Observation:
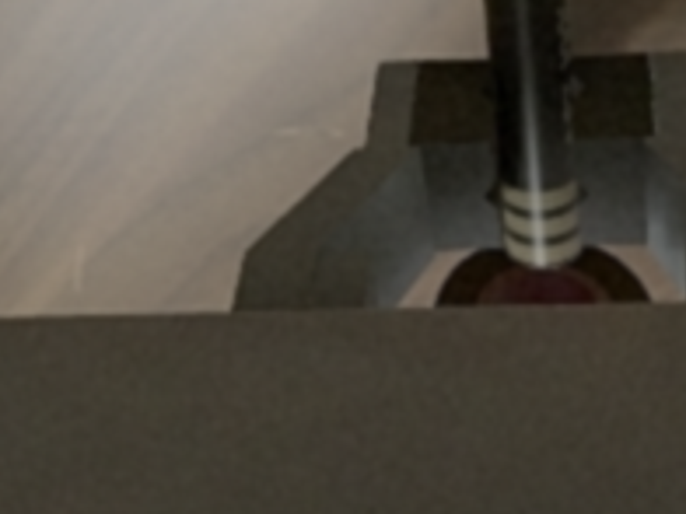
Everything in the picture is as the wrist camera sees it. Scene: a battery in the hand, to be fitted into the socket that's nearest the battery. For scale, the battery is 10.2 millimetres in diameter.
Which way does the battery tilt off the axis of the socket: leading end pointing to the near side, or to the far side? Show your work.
If it were straight, the battery would be seen about 43° from end-on
It's seen about 53° from end-on
Its back end leans 53 - 43 = 10° to the far side, so its leading end points to the near side
Answer: near side

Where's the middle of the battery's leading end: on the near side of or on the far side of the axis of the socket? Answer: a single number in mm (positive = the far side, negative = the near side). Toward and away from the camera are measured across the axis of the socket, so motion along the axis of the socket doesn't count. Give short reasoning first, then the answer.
Leading end at (545, 252), socket at (545, 314)
Gap along the axis ≈ 7.9 mm
Pushed straight in, it lands at (542, 294)
Its miss has a component of 20.6 px to the far side
Scale that way ≈ 5.83 px/mm
Offset = 20.6 / 5.83 = 3.5 mm
Answer: 3.5

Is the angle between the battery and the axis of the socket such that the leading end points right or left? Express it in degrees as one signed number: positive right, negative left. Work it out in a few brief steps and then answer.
Leading end at (545, 252)
30 mm back along its center line: (529, 50)
If it were straight, that would be at (557, 74)
The difference has a component of 29.9 px left
At about 8.36 px/mm, that's 29.9 / 8.36 = 3.6 mm
Its back end leans asin(3.6 / 30) = 7° that way, so its leading end points right
Answer: 7

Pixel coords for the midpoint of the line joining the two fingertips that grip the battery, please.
(538, 88)

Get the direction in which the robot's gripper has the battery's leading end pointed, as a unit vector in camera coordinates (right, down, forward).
[0.09, 0.90, 0.42]

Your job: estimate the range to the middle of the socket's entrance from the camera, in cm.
20.3 cm

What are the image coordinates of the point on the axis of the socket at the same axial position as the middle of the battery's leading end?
(548, 273)
